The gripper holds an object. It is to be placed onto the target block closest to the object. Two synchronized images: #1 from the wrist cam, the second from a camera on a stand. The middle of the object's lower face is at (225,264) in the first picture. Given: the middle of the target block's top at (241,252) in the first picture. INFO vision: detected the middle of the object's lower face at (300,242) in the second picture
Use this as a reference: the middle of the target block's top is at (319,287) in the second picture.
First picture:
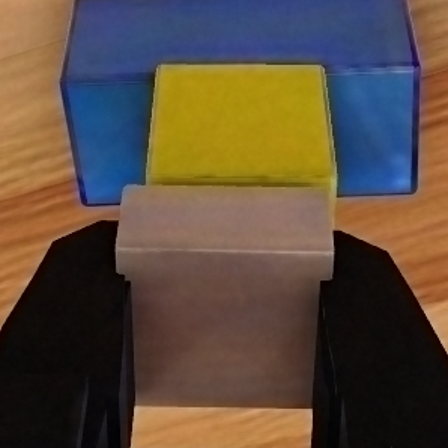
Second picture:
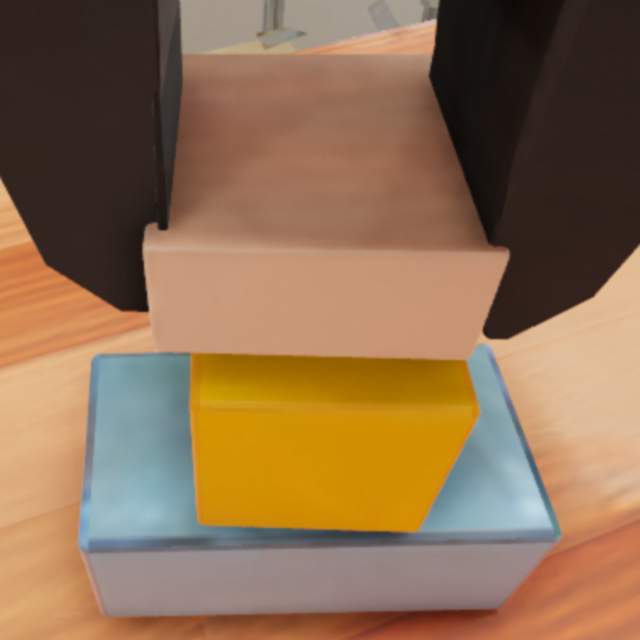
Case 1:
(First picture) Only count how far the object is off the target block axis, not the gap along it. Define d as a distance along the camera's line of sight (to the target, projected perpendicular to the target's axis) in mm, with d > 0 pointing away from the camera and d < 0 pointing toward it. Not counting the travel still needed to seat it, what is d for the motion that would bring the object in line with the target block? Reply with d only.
2.2
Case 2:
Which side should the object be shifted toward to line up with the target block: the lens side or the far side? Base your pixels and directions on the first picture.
the far side
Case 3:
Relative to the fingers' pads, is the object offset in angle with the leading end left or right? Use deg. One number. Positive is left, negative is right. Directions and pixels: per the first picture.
0
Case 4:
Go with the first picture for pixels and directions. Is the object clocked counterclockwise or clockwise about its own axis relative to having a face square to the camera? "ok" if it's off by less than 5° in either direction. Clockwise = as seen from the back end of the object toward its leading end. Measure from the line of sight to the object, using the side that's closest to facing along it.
ok
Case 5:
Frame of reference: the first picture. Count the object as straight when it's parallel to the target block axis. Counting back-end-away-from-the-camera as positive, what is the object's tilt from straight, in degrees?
-2 degrees
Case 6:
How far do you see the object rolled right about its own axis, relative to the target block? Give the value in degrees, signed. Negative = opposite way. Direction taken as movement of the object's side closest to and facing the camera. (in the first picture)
1
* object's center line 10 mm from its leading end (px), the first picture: (224,310)
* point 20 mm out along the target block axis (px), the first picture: (241,349)
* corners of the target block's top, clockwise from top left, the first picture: (144,176), (339,177), (330,321), (151,320)
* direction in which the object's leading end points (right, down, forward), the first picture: [0.02, -0.56, 0.83]
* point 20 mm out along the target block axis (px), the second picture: (340,152)
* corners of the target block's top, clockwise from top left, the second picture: (195,192), (424,193), (486,415), (186,408)
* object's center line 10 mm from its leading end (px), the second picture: (307,172)
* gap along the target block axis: 5.1 mm
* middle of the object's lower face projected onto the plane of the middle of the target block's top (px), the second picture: (296,271)
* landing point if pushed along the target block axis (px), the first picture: (225,241)
